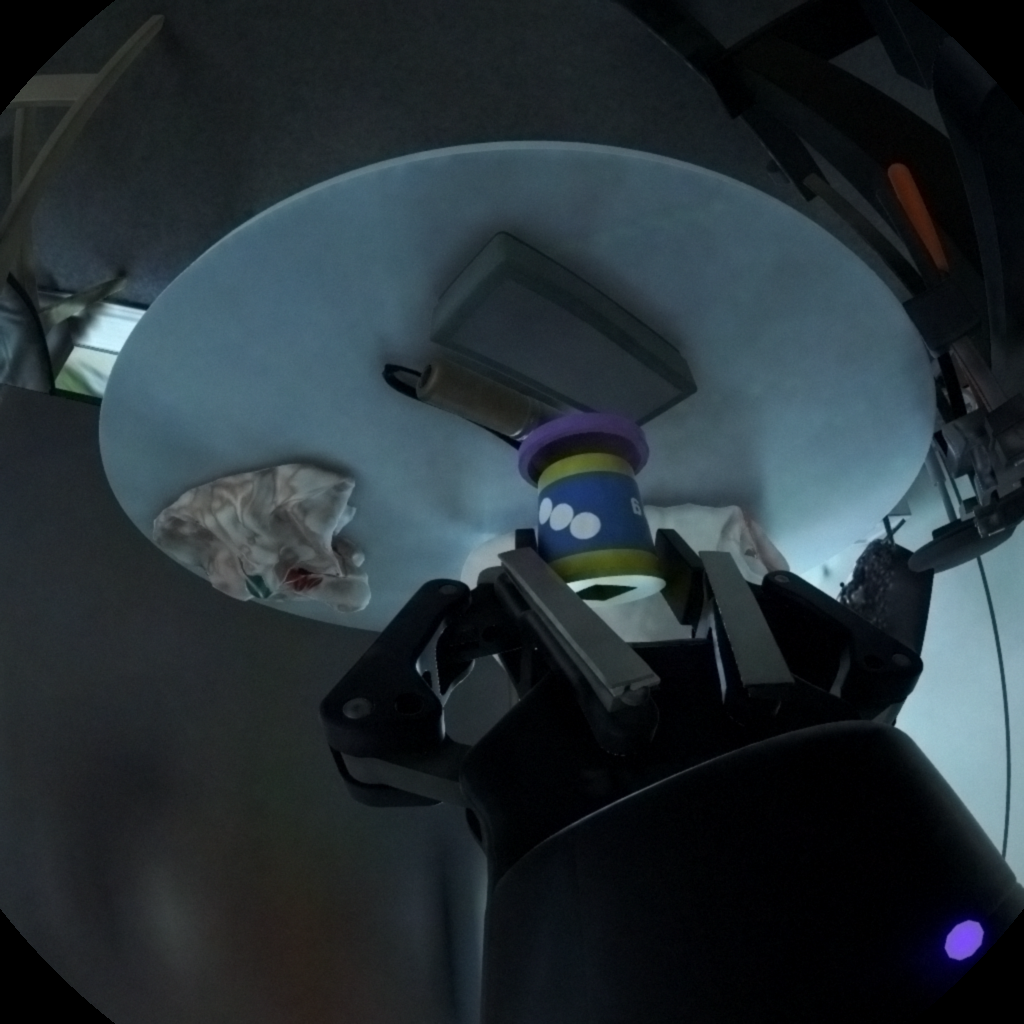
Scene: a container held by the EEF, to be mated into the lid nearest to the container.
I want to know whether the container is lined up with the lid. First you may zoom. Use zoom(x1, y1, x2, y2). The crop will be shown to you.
zoom(480, 380, 740, 640)
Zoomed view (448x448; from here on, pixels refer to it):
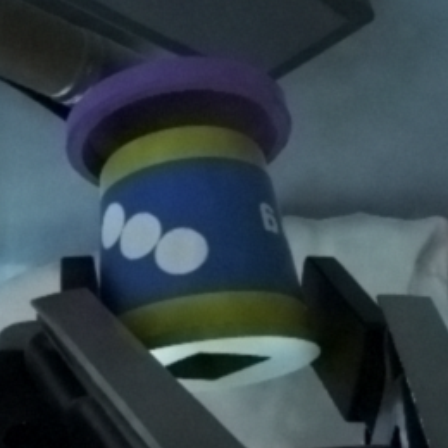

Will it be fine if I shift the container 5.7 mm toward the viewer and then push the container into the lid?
Yes. It's already straight, so go ahead.

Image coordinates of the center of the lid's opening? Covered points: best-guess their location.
(179, 146)

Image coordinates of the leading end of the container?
(181, 167)

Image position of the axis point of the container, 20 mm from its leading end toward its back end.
(192, 247)

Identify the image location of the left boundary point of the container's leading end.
(99, 178)

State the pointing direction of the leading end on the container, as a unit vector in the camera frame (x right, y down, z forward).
[-0.05, -0.91, 0.41]

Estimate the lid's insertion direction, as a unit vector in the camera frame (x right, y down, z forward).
[-0.03, -0.90, 0.43]

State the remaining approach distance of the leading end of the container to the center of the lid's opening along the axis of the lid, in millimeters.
2.2 mm

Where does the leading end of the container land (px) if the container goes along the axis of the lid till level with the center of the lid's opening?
(180, 159)

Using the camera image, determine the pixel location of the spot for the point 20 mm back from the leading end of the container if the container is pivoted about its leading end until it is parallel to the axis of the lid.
(191, 247)
